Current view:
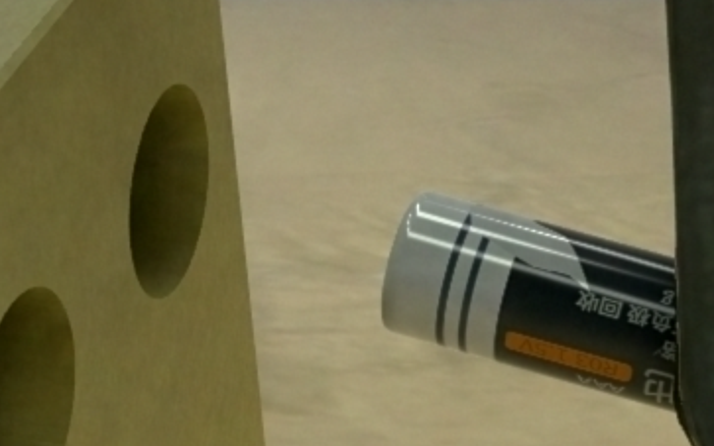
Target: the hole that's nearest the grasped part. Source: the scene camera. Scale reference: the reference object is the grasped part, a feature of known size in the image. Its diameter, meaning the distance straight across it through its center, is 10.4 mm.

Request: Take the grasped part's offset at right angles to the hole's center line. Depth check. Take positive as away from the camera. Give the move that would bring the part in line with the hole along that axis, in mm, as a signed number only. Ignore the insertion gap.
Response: -1
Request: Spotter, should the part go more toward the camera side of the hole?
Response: Yes
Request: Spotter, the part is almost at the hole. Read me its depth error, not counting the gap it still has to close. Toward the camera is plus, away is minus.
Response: -1 mm
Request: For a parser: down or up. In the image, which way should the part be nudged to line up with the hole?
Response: up
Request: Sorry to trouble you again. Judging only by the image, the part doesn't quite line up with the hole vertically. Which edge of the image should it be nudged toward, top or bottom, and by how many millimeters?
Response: Top, 3 mm
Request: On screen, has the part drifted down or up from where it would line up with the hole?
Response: Down
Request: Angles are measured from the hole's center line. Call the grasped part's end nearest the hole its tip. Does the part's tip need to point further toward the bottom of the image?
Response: Yes
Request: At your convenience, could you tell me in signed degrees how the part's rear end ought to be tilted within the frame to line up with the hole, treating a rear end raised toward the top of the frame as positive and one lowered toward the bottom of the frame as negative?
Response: +8°
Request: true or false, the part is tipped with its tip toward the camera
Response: true
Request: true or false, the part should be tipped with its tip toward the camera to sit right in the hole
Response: false
